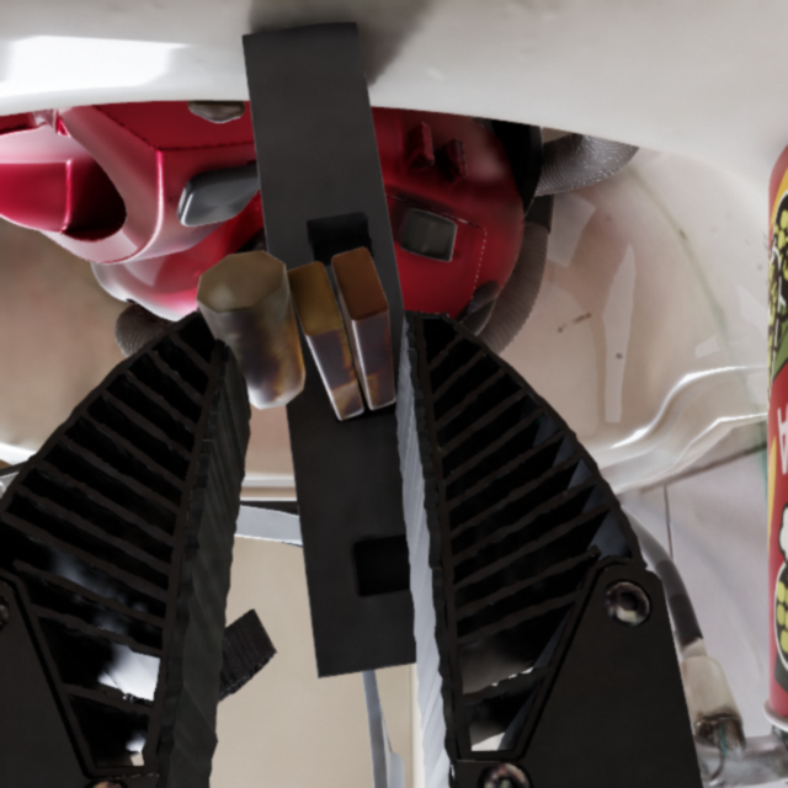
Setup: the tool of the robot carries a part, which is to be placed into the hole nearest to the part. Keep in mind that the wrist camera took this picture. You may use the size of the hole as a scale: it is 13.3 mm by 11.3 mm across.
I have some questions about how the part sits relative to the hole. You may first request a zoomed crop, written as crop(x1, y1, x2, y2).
crop(280, 310, 420, 450)
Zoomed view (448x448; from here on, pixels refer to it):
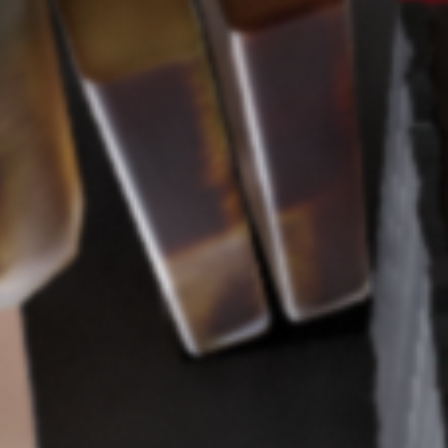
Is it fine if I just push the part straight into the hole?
Not yet. Roll the part 10° clockwise, as seen from its rear end. Then push it straight in.
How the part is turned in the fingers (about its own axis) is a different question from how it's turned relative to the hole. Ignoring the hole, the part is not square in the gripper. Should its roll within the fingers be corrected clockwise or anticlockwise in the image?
Clockwise
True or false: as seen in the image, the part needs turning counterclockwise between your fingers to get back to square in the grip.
False
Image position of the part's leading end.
(257, 256)
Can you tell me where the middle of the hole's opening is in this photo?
(262, 261)
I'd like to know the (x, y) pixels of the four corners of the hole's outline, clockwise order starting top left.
(147, 192), (353, 160), (379, 330), (170, 363)
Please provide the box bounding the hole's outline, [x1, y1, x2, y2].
[147, 160, 379, 363]
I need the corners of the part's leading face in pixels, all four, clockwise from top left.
(141, 213), (323, 153), (373, 299), (190, 361)
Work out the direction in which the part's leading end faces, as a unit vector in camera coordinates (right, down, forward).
[0.01, 0.25, 0.97]
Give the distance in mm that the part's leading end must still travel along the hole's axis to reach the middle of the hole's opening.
1.6 mm
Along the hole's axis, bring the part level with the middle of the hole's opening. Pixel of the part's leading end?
(259, 263)
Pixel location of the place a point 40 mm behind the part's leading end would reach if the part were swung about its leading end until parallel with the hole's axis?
(194, 28)
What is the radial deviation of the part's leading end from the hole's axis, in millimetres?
0.3 mm
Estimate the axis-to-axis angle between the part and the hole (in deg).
1°
